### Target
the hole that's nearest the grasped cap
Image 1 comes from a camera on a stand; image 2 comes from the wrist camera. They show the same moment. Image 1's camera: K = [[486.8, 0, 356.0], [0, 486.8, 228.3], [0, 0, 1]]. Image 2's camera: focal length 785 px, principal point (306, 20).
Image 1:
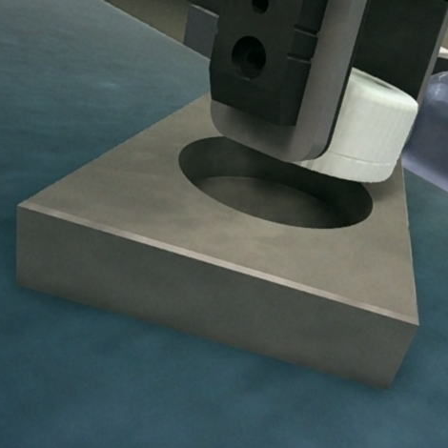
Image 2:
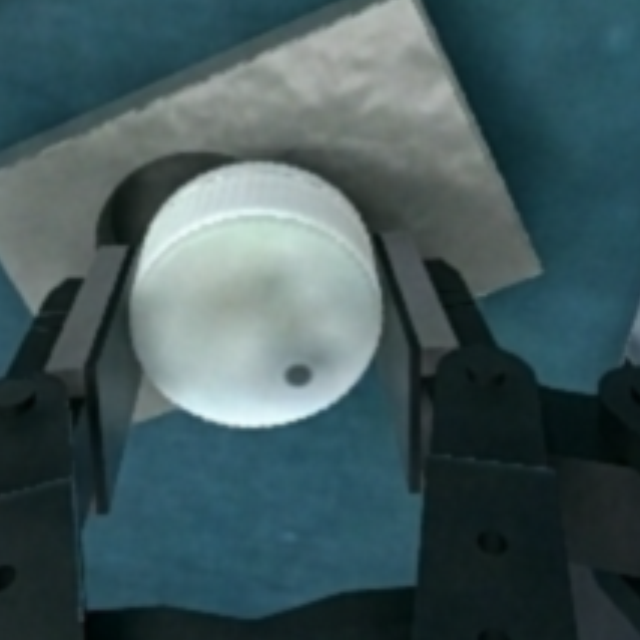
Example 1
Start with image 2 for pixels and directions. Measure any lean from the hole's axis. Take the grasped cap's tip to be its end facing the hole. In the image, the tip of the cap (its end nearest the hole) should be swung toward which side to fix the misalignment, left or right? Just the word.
right

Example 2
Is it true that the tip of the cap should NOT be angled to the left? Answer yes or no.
yes

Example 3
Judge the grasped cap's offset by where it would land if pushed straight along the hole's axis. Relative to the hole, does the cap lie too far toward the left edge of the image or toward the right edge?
It lies too far toward the right edge.

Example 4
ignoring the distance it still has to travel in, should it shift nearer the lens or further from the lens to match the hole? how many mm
further from the lens, 4.5 mm

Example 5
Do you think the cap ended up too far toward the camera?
Yes

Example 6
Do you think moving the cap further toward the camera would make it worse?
Yes
